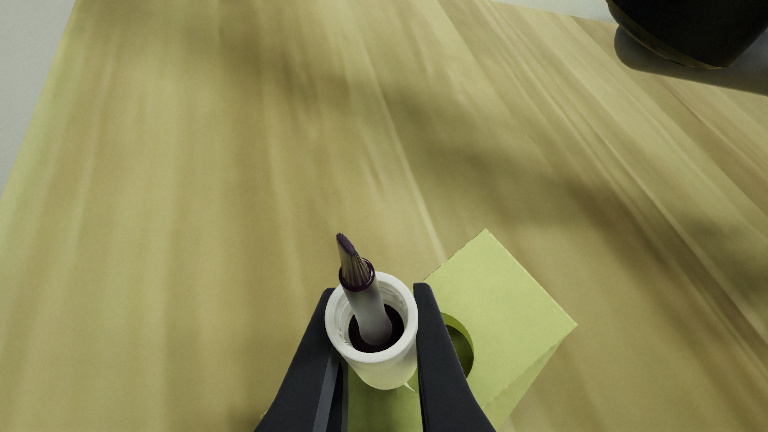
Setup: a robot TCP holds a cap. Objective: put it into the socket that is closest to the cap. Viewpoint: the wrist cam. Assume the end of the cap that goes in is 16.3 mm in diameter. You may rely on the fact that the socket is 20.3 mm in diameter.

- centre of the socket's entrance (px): (432, 352)
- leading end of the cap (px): (385, 356)
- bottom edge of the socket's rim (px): (433, 395)
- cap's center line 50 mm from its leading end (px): (365, 302)
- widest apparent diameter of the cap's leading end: 66 px
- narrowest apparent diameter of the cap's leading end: 65 px
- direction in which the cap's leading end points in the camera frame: [0.07, 0.39, 0.92]

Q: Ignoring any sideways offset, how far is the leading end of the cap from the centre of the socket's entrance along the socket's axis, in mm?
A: Can't tell exactly from nearly end-on: about 0 to 16 mm. A side view would help.
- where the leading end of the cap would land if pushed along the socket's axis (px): (387, 357)
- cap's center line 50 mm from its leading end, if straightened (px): (345, 325)

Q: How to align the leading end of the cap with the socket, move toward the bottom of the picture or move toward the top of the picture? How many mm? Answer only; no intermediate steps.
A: up, 1 mm

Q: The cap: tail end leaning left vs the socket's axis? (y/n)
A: no

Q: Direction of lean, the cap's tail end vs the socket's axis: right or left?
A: right

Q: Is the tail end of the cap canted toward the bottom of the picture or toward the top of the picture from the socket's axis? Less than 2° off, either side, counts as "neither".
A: up

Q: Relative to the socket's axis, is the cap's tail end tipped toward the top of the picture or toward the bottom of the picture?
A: up
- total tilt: 6°
